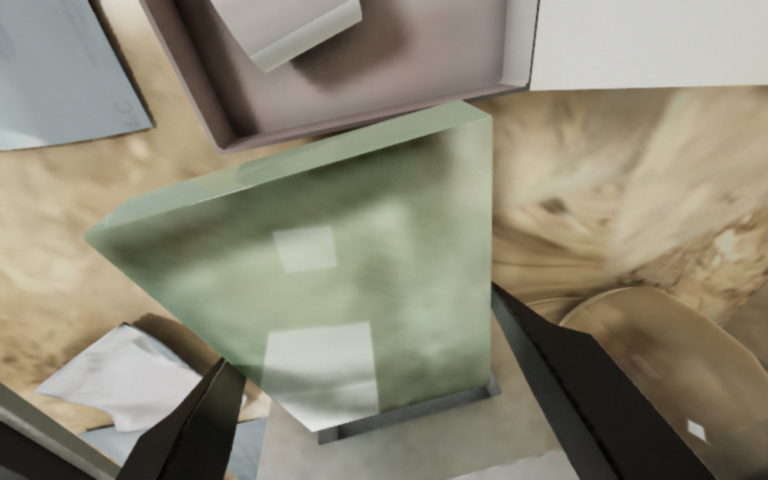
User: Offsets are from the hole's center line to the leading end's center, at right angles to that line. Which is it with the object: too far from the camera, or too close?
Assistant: Too far from the camera, 3 mm.

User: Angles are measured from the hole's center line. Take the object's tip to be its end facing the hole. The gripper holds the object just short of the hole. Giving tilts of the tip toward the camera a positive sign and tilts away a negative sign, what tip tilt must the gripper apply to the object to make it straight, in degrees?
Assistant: +3.7°

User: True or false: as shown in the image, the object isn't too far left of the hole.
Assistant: False
